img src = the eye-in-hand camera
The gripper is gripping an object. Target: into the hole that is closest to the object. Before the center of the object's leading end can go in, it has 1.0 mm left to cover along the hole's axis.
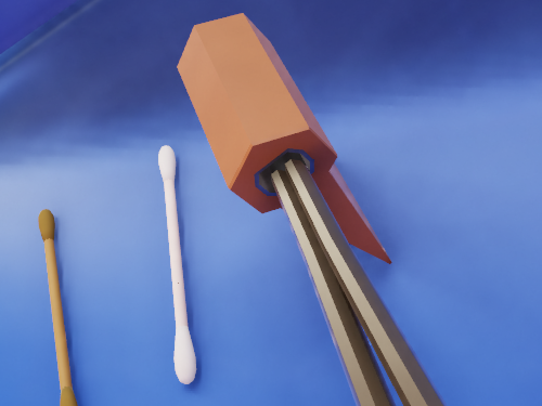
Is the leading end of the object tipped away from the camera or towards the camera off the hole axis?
away
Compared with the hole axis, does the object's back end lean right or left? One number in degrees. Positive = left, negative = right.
+1
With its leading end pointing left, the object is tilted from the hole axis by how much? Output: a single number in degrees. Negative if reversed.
-1
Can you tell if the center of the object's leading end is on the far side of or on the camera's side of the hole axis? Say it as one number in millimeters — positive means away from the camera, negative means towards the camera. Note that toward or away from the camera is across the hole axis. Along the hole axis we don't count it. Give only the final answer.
-0.4
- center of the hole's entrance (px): (284, 173)
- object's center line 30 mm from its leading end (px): (357, 318)
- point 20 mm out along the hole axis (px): (331, 265)
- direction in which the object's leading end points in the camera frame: [-0.31, -0.62, 0.72]
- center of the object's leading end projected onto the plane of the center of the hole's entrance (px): (287, 170)
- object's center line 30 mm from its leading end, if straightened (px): (366, 323)
